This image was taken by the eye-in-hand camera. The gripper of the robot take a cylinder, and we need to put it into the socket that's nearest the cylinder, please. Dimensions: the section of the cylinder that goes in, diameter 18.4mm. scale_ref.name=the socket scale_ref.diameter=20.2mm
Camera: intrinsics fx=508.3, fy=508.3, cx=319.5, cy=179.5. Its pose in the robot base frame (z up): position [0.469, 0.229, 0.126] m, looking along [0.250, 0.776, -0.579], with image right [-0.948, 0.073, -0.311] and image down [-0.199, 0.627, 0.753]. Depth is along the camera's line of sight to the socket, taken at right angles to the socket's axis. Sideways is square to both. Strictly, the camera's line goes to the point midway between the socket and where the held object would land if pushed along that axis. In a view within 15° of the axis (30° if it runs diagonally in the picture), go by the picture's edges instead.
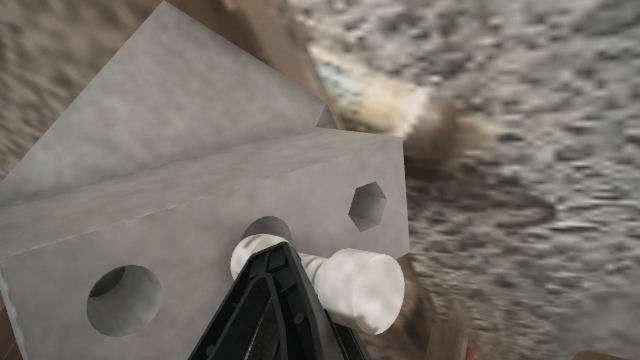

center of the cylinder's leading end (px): (252, 262)
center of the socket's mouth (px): (266, 246)
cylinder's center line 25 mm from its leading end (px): (305, 275)
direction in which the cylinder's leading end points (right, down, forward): [-0.68, -0.03, 0.73]
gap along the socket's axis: 2.8 mm
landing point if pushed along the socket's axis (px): (248, 259)

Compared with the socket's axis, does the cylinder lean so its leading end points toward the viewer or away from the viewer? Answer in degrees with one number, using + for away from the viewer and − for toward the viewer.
-1

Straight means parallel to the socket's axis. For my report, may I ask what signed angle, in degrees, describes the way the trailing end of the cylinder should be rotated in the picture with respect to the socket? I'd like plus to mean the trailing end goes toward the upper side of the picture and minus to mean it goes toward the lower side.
-8°

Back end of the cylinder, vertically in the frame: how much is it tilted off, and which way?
8°, up

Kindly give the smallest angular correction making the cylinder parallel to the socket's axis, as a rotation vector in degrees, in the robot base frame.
[-4, 7, -1]

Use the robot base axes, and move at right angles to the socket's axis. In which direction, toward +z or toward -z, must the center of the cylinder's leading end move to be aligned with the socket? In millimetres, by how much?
6.5 mm -z

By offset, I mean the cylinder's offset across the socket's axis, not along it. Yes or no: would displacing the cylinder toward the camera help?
No

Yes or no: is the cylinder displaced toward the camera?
Yes

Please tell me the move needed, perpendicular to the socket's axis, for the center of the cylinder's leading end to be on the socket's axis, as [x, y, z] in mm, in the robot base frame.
[-3.5, 0.8, -6.5]
